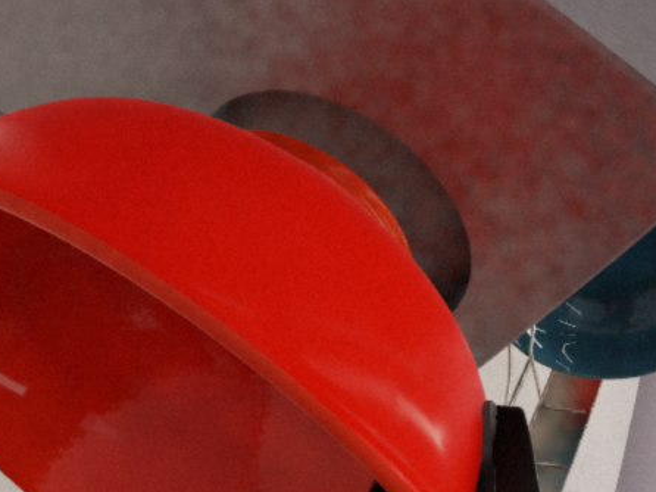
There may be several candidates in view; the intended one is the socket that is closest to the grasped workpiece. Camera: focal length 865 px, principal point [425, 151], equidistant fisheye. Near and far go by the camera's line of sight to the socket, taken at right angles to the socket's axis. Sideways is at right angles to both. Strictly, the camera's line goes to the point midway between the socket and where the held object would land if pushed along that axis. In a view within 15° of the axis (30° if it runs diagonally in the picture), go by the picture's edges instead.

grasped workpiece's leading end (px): [296, 235]
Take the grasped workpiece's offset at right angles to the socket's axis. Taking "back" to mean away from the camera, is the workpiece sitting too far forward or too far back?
too far forward
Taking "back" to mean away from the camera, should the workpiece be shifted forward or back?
back
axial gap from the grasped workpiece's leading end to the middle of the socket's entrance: 8.4 mm
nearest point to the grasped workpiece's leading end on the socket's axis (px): [303, 251]
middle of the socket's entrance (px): [324, 224]
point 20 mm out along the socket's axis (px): [274, 292]
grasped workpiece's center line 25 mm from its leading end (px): [227, 327]
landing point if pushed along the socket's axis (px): [317, 208]
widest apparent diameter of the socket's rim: 311 px
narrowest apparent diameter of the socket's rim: 198 px
